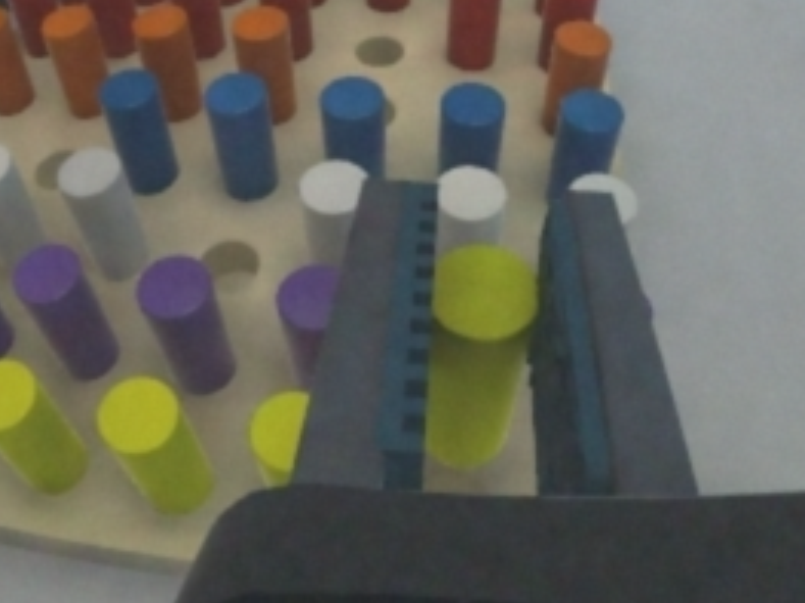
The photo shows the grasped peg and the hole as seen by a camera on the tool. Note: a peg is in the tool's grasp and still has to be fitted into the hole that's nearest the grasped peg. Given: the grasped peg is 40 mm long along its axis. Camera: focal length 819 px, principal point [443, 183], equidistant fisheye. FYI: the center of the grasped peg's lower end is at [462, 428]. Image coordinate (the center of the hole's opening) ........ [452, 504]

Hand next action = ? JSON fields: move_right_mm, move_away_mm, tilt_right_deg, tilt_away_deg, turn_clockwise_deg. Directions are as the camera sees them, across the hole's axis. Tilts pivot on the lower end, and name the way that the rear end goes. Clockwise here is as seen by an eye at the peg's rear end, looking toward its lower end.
{"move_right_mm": 0.0, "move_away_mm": -4.1, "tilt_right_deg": 0, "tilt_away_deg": 0, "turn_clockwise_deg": 0}
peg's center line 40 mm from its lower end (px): [483, 290]
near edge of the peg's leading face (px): [457, 468]
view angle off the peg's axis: 25°
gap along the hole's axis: 25 mm
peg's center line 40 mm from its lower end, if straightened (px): [481, 288]
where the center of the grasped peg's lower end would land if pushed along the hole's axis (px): [455, 484]
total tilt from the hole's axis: 1°
